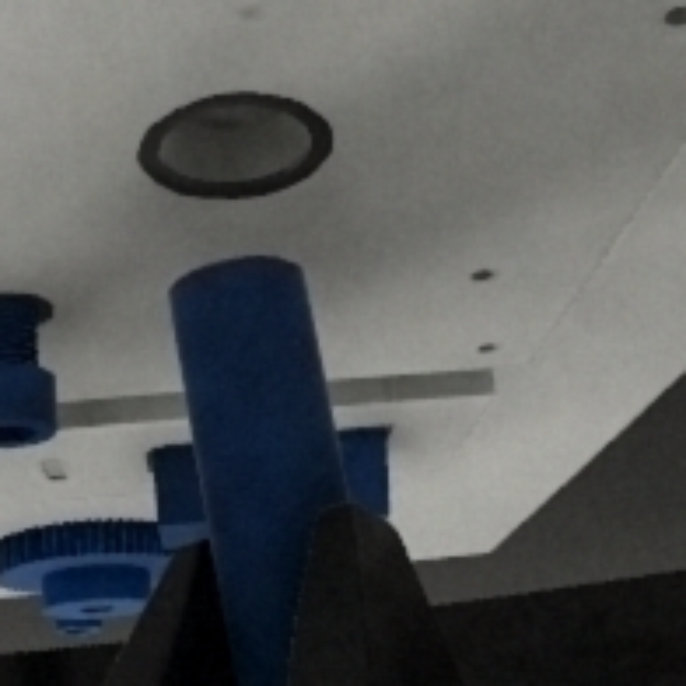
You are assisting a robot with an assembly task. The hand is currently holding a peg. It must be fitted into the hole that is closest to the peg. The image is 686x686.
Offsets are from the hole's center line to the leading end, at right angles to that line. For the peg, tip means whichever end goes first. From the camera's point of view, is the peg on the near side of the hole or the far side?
The far side.
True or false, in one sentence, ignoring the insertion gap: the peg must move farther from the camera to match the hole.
False, it must not move farther from the camera.
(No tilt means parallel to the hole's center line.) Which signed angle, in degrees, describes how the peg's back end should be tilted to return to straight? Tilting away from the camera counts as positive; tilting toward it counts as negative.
-6°
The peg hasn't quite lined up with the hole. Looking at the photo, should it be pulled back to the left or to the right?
It should be pulled back to the right.
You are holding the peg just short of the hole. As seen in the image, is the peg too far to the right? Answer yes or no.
No
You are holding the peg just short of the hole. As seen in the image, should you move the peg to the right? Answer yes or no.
Yes
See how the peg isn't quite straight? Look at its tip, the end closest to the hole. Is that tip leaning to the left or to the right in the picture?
Left
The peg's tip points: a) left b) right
a
